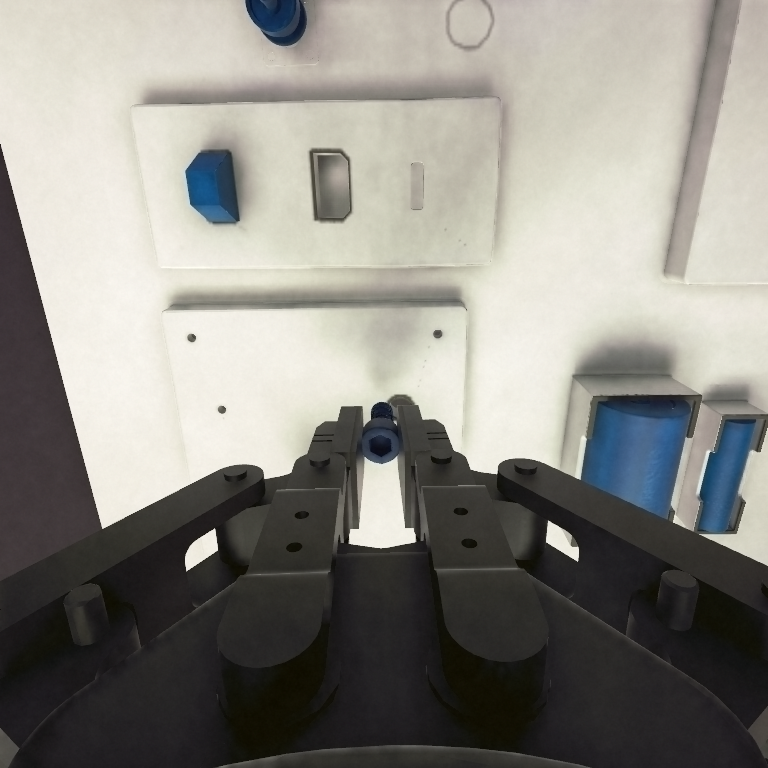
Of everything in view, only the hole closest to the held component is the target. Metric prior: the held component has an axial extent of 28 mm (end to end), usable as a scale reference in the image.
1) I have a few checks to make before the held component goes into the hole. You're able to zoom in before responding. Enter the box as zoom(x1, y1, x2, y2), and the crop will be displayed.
zoom(320, 370, 420, 470)
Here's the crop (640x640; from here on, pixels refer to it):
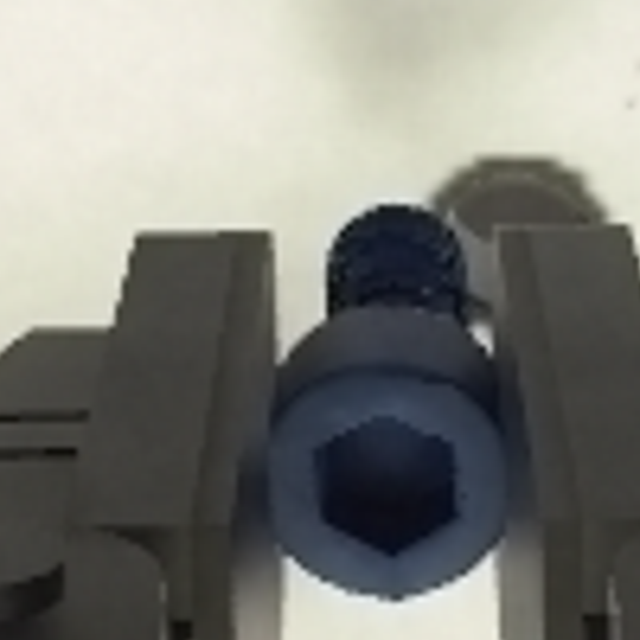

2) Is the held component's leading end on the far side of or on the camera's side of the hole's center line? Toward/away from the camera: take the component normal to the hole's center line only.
camera's side

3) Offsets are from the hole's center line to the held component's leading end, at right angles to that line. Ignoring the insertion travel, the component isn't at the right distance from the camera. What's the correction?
Move it farther from the camera.

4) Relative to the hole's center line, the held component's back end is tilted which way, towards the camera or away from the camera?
towards

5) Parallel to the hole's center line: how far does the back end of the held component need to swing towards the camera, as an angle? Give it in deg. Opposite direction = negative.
-3

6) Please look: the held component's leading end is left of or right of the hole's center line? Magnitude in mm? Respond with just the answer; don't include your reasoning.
7 mm left

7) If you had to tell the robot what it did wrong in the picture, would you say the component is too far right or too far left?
I'd say it's too far left.
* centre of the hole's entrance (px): (518, 246)
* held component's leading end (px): (396, 265)
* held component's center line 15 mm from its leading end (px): (392, 373)
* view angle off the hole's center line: 24 deg
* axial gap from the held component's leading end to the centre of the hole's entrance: 11 mm
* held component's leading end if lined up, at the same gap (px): (521, 327)
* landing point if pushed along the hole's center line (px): (400, 187)
